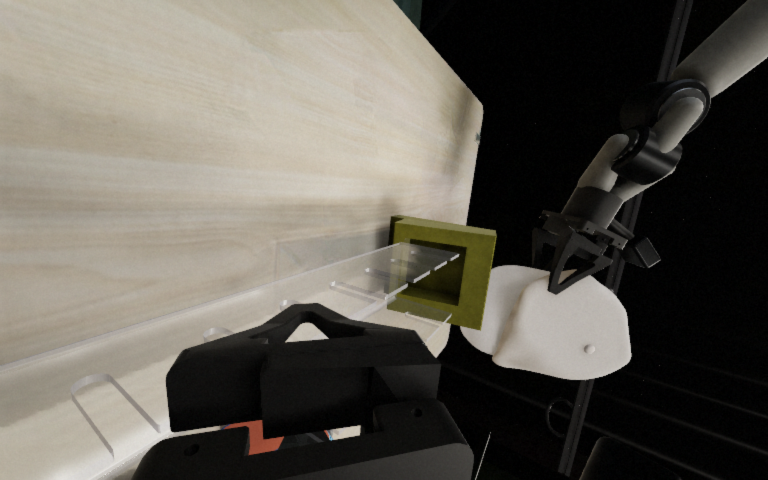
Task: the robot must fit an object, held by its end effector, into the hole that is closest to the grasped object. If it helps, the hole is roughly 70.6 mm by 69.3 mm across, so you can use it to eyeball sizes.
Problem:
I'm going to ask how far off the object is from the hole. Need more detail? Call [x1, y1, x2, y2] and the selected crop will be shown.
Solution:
[280, 160, 490, 370]
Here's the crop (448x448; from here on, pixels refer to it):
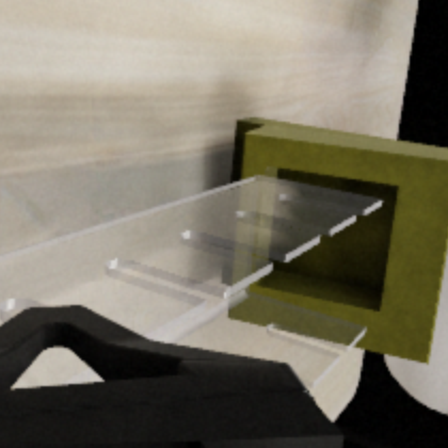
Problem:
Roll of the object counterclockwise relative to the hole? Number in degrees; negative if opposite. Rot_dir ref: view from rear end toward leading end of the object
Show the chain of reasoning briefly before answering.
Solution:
Across its leading end, its midline runs from x=302, y=312 to x=315, y=185
Matched to the hole, that would run from x=301, y=312 to x=316, y=185
So it's rolled about 1° counterclockwise
Answer: 1
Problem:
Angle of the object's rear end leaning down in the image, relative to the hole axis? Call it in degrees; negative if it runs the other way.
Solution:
-1
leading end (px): x=308, y=250
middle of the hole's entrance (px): x=322, y=238
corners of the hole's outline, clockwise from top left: x=265, y=165, x=398, y=185, x=380, y=311, x=253, y=285
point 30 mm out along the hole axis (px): x=311, y=254
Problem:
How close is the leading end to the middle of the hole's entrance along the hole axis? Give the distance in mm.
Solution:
Hard to tell from this far: about 17 to 53 mm. A closer look would settle it.
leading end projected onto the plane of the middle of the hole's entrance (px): x=317, y=238
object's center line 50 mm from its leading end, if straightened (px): x=285, y=283
